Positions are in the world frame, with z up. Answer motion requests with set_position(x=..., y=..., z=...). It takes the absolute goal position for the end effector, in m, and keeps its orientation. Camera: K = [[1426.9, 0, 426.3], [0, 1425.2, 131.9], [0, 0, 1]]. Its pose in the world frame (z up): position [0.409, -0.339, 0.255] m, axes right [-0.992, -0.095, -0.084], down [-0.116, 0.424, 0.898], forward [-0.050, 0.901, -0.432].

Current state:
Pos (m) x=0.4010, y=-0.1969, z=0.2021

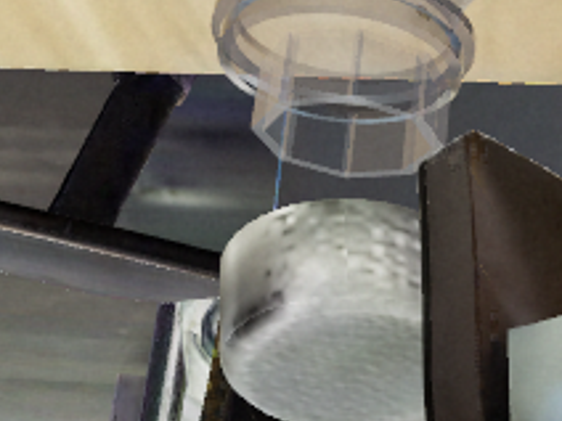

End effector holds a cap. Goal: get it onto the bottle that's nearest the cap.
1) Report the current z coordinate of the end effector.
0.2021 m
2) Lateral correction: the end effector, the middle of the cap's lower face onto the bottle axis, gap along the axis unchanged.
set_position(x=0.4029, y=-0.1911, z=0.2021)
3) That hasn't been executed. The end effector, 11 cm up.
set_position(x=0.4010, y=-0.1969, z=0.3121)
